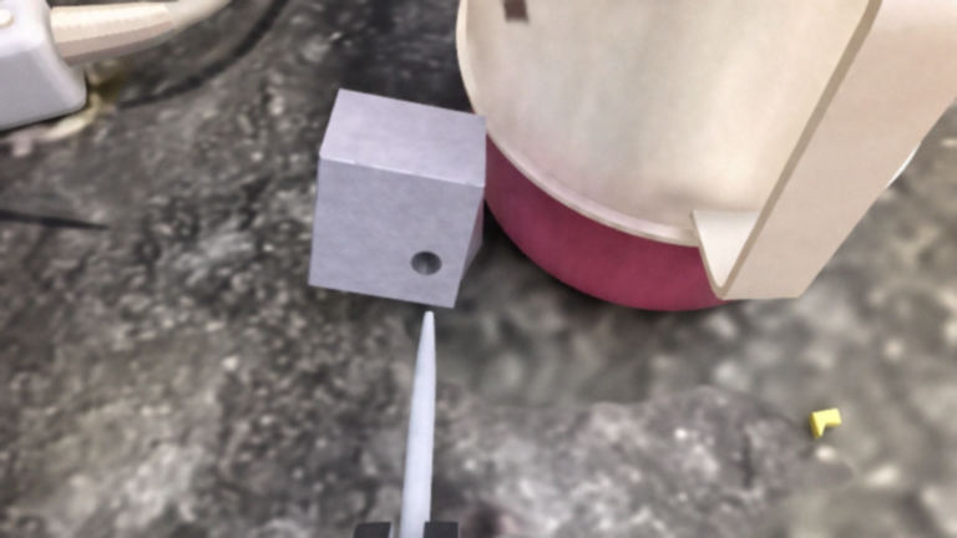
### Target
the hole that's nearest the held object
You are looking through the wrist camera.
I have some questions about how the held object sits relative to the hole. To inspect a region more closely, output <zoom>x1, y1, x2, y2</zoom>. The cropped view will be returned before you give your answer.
<zoom>340, 200, 560, 420</zoom>
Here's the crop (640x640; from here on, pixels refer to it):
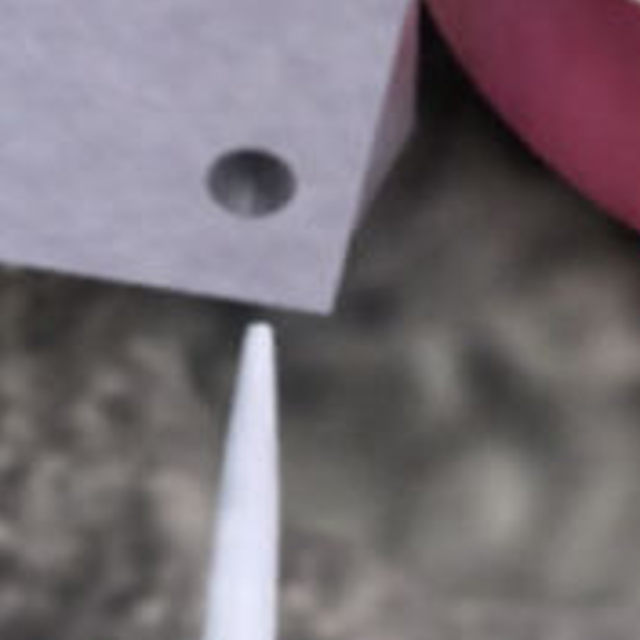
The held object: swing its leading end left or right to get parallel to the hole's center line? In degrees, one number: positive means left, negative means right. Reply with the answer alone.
-1.0
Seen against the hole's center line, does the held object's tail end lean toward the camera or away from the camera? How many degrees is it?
away, 1.8°
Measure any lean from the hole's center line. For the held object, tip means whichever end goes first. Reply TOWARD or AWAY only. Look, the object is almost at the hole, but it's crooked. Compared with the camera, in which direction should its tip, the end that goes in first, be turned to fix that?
AWAY
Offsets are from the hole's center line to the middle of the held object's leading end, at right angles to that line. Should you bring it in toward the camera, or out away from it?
In toward the camera
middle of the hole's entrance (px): x=251, y=183
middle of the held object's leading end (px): x=259, y=332
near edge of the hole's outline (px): x=254, y=150
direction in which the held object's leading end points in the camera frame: [0.00, -0.68, 0.73]
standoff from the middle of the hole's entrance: 10 mm
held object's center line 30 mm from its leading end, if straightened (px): x=235, y=587
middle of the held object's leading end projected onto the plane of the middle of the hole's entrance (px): x=266, y=257
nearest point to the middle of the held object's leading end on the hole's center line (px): x=243, y=257
